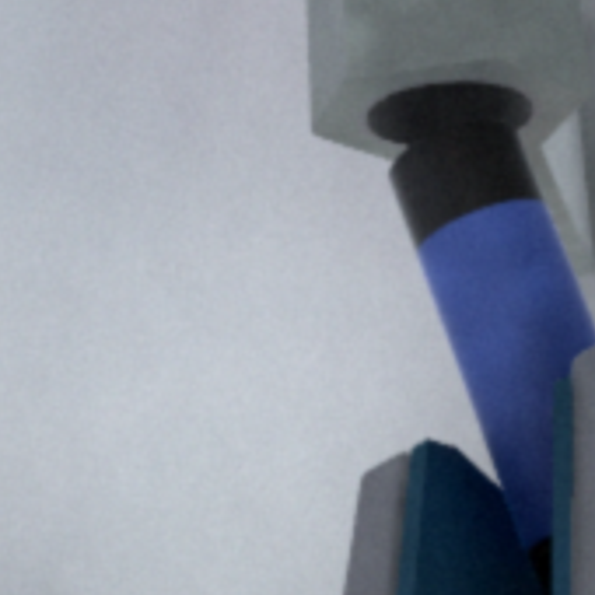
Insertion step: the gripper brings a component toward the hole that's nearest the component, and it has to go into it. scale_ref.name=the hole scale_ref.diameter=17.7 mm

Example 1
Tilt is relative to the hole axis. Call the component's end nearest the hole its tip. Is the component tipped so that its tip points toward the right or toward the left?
Its tip points toward the left.
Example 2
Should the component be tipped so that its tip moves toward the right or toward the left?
Its tip should move toward the right.
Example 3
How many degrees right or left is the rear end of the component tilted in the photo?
15.7° right.
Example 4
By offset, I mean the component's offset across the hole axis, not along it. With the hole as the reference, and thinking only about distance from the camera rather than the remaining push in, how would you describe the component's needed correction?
Further from the camera
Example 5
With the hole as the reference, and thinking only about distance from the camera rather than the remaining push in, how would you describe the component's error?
Closer to the camera than the target
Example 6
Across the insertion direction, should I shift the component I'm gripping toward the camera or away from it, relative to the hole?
I should shift it away from the camera.
